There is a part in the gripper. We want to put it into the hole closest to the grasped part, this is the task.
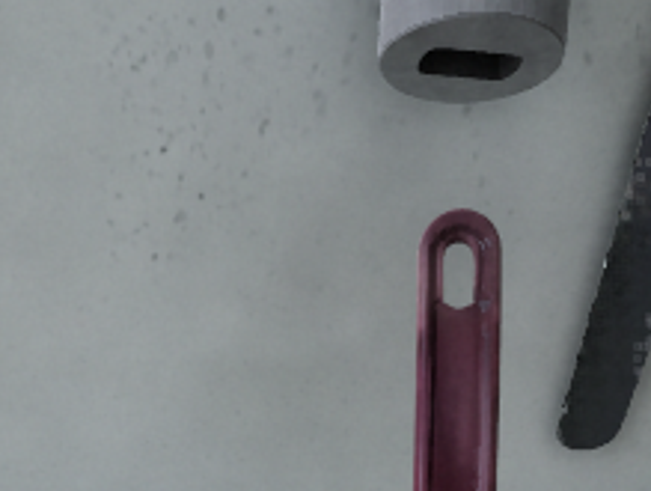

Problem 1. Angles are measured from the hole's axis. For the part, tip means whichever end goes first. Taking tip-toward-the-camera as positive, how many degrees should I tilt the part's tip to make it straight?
16.3 degrees
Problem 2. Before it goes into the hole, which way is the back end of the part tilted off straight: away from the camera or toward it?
The back end is tilted 16.3° toward the camera.
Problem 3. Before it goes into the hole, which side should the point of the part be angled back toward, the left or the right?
It should be angled back toward the right.
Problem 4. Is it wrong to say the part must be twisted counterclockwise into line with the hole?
Yes
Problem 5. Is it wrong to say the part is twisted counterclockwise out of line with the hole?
No
